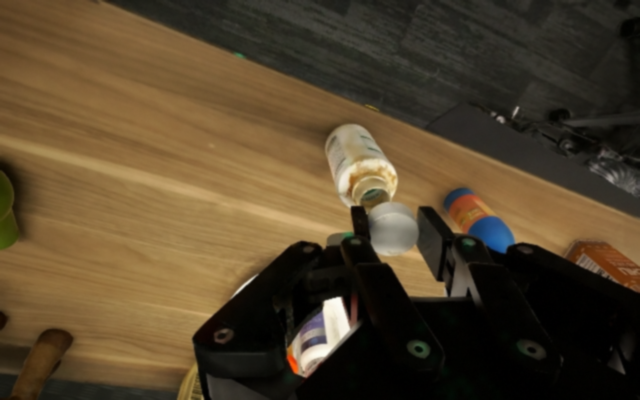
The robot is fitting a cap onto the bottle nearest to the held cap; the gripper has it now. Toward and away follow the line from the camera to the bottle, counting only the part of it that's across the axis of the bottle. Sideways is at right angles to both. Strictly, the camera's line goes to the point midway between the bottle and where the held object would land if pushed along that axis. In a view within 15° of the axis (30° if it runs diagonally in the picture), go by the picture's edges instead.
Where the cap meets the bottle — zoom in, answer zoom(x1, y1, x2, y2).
zoom(300, 120, 430, 250)
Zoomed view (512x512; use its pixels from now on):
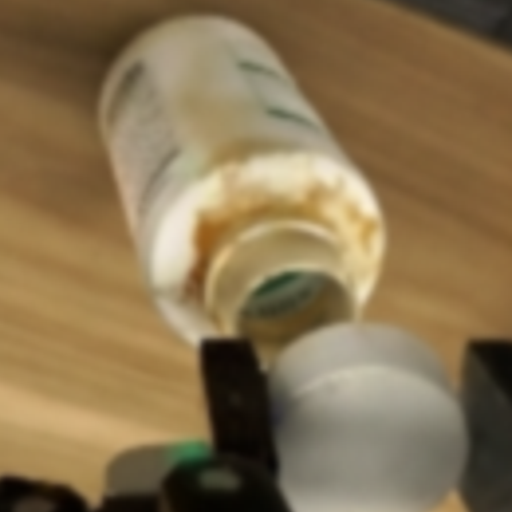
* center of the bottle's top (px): (296, 322)
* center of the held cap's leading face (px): (350, 407)
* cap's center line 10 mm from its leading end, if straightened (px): (372, 453)
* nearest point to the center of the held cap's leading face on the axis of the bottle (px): (354, 448)
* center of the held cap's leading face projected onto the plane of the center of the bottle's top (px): (291, 284)
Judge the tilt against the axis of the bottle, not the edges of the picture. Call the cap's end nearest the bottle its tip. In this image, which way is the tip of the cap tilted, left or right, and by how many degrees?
Right, 4 degrees
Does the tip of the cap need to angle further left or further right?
Further left
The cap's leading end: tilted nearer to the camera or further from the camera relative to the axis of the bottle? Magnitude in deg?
further, 4°
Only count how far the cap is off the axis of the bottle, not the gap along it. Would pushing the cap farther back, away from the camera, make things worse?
No
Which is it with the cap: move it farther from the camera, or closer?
Move it farther from the camera, 7 mm.
